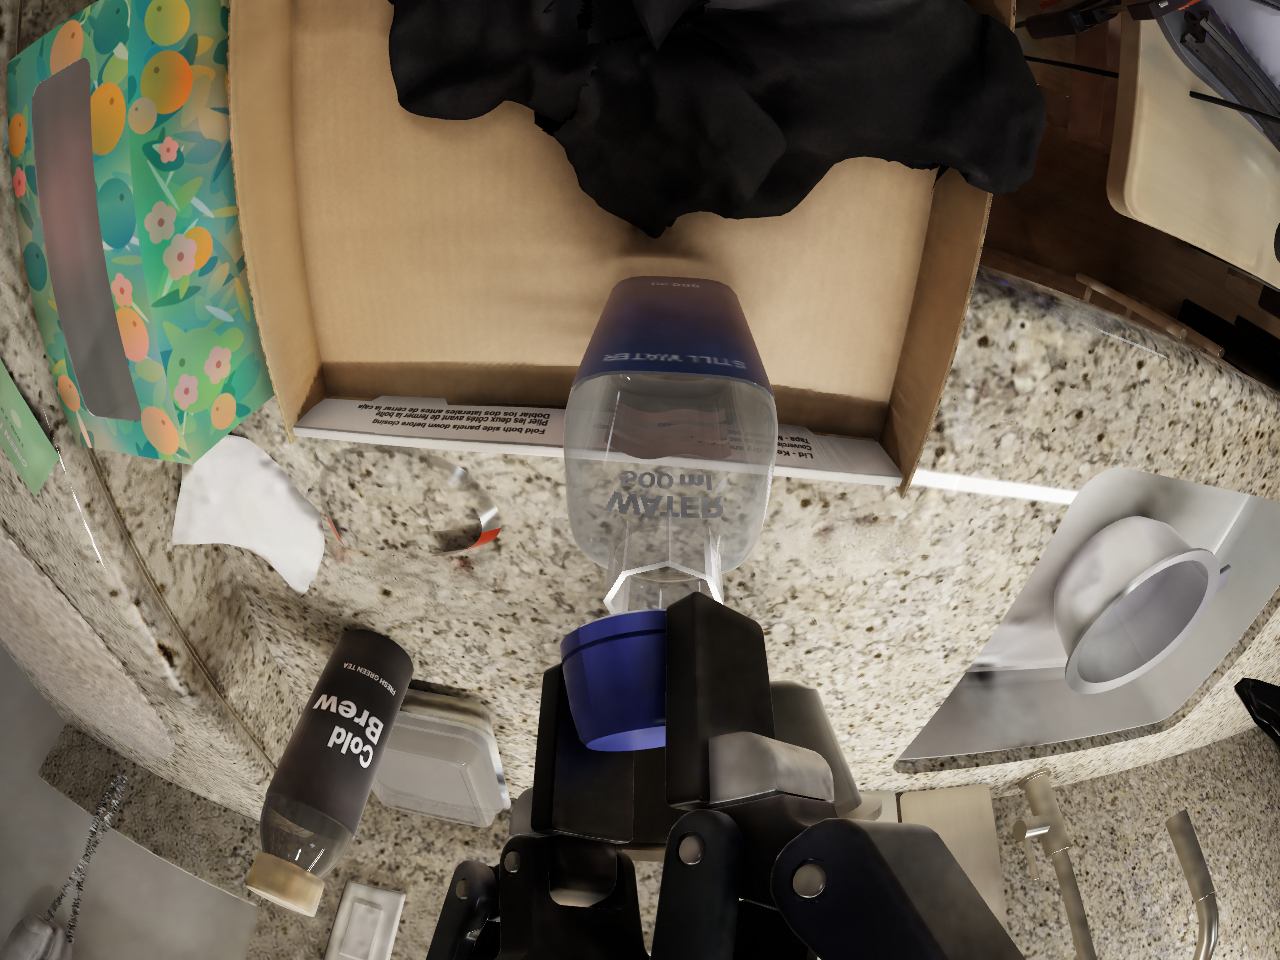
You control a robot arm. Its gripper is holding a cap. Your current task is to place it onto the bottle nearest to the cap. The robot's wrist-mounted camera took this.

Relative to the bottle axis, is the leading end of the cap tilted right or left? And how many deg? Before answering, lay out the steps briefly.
Leading end at (635, 637)
20 mm back along its center line: (649, 731)
If it were straight, that would be at (629, 719)
The difference has a component of 20.0 px right
At about 5.37 px/mm, that's 20.0 / 5.37 = 3.7 mm
Its back end leans asin(3.7 / 20) = 11° that way, so its leading end points left
So: left, 11°
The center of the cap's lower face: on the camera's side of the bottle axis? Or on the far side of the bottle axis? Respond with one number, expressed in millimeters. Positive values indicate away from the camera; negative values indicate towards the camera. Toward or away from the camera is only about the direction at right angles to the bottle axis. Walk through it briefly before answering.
Leading end at (635, 637), bottle at (664, 605)
Gap along the axis ≈ 8.6 mm
Pushed straight on, it lands at (638, 606)
Its miss has a component of 2.5 px away from the camera
Scale that way ≈ 3.16 px/mm
Offset = 2.5 / 3.16 = 0.8 mm
So: 0.8
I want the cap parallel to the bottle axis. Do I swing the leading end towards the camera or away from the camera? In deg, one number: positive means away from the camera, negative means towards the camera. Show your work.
If it were straight, the cap would be seen about 50° from end-on
It's seen about 70° from end-on
Its back end leans 70 - 50 = 20° away from the camera, so its leading end points towards the camera
So: 20
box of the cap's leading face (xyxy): [559, 605, 711, 661]
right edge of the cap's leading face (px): (712, 626)
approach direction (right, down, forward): [0.05, -0.56, 0.83]
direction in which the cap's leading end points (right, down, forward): [-0.13, -0.81, 0.58]
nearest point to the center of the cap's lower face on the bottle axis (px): (663, 636)
